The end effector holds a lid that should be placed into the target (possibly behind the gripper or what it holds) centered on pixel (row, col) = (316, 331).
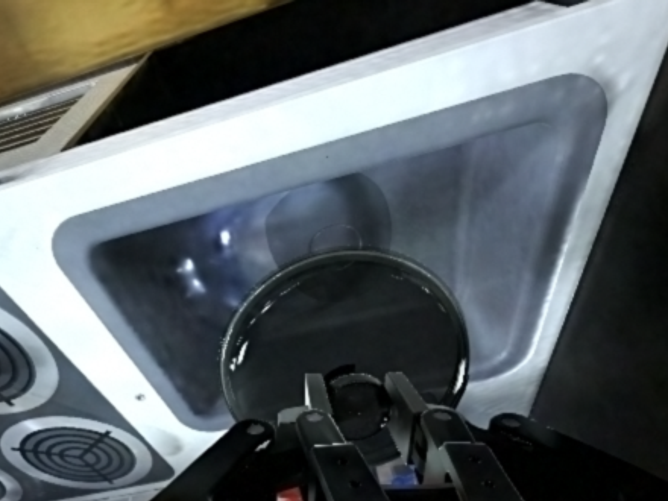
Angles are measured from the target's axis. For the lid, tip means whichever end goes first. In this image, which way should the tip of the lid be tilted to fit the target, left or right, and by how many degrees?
Right, 3 degrees

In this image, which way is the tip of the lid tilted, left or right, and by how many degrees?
Left, 3 degrees

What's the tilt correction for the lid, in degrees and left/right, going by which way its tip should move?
3° right

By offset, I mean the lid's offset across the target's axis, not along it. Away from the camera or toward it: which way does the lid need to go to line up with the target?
away

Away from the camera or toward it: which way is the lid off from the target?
toward

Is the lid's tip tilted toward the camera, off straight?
No.

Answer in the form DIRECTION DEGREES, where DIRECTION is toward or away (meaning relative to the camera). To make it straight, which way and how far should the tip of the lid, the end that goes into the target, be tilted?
toward 18
